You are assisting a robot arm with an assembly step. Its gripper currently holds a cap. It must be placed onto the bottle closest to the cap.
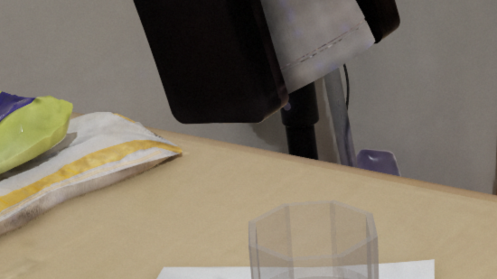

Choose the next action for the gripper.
Swing the cap's back end 23° right and 13° towards the camera, pivoting on its bottom. Shift the cap 2.9 mm towards the camera. Then slide it straight on.

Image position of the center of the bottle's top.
[311, 228]

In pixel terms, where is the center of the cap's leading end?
[298, 78]

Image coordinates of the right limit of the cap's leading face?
[375, 39]

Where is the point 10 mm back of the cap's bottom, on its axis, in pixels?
[273, 29]

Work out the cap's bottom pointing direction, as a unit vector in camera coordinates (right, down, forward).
[0.44, 0.86, 0.25]

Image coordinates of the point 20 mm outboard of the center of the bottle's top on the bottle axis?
[306, 134]

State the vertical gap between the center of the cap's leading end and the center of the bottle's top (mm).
30.0

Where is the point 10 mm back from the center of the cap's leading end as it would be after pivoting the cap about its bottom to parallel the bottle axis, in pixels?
[294, 26]

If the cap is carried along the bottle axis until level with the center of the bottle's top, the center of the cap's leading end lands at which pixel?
[306, 222]
